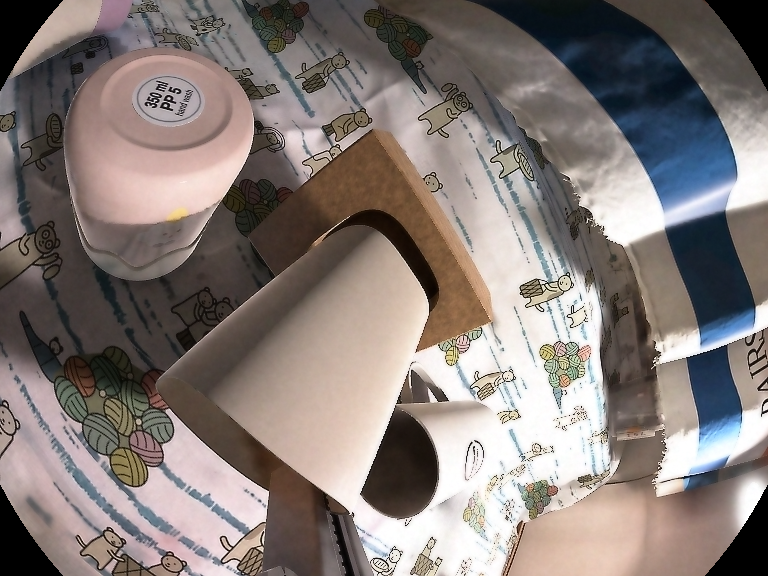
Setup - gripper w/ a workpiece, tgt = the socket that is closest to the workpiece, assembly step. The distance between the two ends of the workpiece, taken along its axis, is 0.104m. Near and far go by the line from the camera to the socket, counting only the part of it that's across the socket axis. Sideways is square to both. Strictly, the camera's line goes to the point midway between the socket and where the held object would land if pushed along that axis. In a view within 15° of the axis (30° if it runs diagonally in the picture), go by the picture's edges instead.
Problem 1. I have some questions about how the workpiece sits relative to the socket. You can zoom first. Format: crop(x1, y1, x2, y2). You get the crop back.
crop(180, 110, 590, 520)
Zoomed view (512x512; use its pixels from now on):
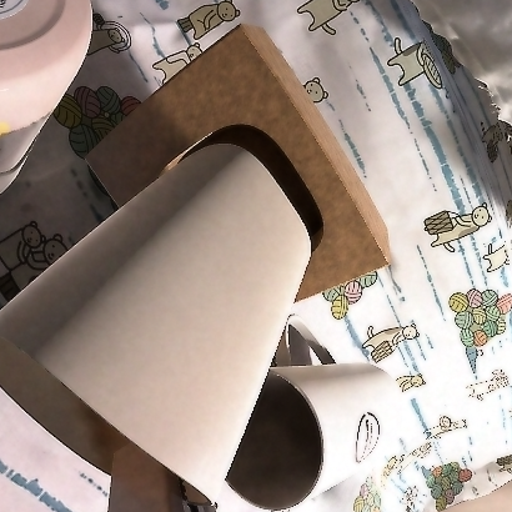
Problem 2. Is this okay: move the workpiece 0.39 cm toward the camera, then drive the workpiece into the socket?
No. Tilt the workpiece's back end 7.5° toward the camera, pivoting on its leading end. Then make that move, and guide it straight in.
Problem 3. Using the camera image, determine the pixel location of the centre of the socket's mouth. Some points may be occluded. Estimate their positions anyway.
[234, 212]
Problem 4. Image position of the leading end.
[226, 223]
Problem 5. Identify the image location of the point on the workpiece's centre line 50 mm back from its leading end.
[167, 301]
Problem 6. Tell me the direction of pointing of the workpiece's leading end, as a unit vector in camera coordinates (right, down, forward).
[0.34, -0.52, 0.79]
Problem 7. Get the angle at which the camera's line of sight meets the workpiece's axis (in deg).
40.9°
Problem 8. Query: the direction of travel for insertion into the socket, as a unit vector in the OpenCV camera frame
[0.26, -0.44, 0.86]
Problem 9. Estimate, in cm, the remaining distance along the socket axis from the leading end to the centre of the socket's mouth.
0.51 cm
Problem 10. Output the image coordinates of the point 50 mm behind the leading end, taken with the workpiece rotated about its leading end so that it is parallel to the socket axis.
[176, 292]
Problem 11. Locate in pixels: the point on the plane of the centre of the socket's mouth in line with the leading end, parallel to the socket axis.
[230, 218]
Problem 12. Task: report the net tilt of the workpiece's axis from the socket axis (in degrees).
7.6°
